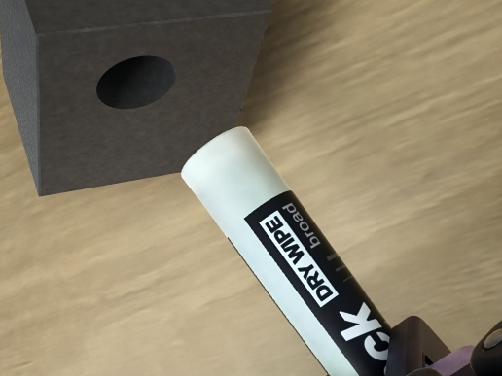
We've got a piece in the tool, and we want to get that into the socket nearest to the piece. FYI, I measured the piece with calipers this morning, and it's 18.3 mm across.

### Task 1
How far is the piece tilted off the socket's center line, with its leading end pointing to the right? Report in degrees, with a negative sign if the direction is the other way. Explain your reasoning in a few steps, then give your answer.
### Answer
Leading end at (213, 151)
50 mm back along its center line: (346, 332)
If it were straight, that would be at (291, 352)
The difference has a component of 61.7 px to the right
At about 4.73 px/mm, that's 61.7 / 4.73 = 13.0 mm
Its rear end leans asin(13.0 / 50) = 15° that way, so its leading end points to the left
So: -15
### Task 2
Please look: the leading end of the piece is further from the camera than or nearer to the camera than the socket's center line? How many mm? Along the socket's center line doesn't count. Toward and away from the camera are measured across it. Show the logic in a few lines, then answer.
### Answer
Leading end at (213, 151), socket at (136, 83)
Gap along the axis ≈ 26.6 mm
Pushed straight in, it lands at (178, 58)
Its miss has a component of 9.8 px nearer to the camera
Scale that way ≈ 2.6 px/mm
Offset = 9.8 / 2.6 = 3.8 mm
So: Nearer, 3.8 mm
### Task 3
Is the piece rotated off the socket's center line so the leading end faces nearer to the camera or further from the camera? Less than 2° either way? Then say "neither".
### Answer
Nearer
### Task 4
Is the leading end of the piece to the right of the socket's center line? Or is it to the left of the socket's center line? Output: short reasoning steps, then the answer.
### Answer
Leading end at (213, 151), socket at (136, 83)
Gap along the axis ≈ 26.6 mm
Pushed straight in, it lands at (178, 58)
Its miss has a component of 47.2 px to the right
Scale that way ≈ 4.25 px/mm
Offset = 47.2 / 4.25 = 11.1 mm
So: Right
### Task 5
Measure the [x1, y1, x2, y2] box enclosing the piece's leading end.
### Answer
[179, 125, 247, 177]
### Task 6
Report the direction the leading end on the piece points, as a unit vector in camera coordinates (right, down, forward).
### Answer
[-0.59, -0.80, 0.10]
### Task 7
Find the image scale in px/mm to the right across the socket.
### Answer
4.2
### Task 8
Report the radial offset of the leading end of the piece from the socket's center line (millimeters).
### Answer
11.7 mm
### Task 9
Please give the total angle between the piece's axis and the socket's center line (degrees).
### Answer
20°
